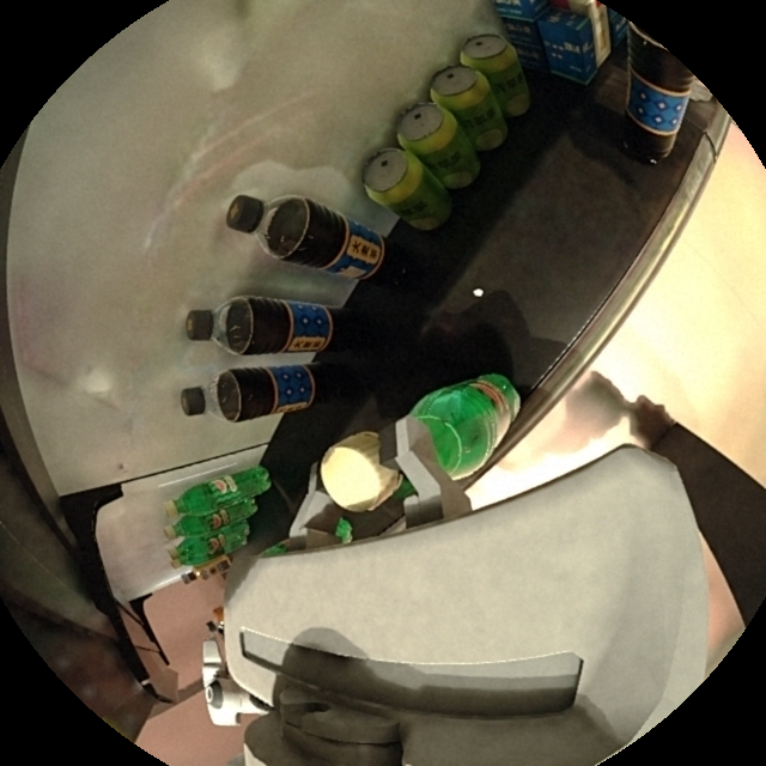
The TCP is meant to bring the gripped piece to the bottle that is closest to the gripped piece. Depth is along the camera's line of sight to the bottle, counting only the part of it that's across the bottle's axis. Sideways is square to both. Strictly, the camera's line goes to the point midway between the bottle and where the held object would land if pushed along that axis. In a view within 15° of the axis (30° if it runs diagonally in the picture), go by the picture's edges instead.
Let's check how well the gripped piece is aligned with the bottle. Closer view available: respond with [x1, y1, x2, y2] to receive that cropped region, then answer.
[310, 390, 470, 550]
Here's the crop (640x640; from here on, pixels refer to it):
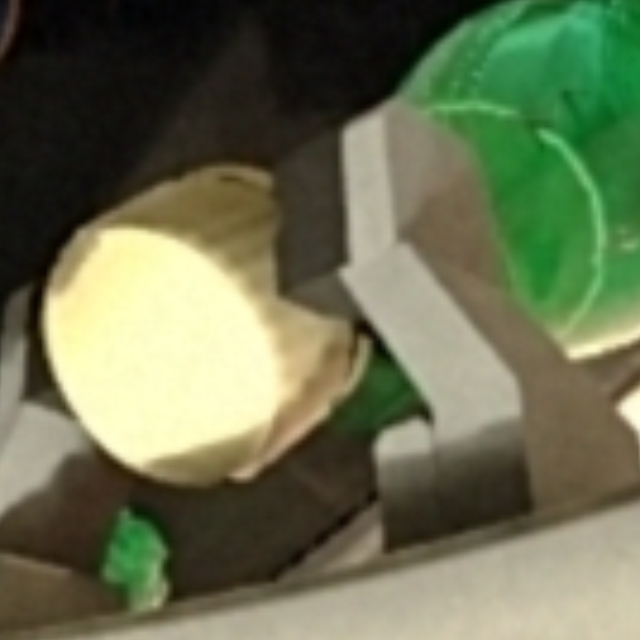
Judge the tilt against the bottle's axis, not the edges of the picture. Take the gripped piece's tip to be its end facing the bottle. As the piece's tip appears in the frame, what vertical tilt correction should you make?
Tip tilted down
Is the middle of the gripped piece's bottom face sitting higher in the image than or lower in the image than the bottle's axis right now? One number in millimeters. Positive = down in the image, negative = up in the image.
-8
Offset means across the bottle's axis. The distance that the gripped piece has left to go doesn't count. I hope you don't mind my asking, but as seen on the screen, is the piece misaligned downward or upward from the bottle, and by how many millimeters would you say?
Upward, 8 mm
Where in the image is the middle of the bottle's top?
(326,335)
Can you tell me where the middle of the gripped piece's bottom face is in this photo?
(249,296)
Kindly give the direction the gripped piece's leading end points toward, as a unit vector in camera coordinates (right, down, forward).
[0.50, -0.13, 0.86]
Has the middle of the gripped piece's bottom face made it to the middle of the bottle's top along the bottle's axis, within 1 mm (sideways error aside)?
No
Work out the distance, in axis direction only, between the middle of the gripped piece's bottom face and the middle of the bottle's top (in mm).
9 mm
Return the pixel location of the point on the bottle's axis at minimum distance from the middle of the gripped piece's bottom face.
(285,361)
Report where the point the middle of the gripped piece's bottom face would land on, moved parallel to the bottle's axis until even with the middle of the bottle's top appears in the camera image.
(291,273)
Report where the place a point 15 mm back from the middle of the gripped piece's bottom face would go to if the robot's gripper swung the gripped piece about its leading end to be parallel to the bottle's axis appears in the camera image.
(164,342)
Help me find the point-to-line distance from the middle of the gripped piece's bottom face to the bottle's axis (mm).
8 mm
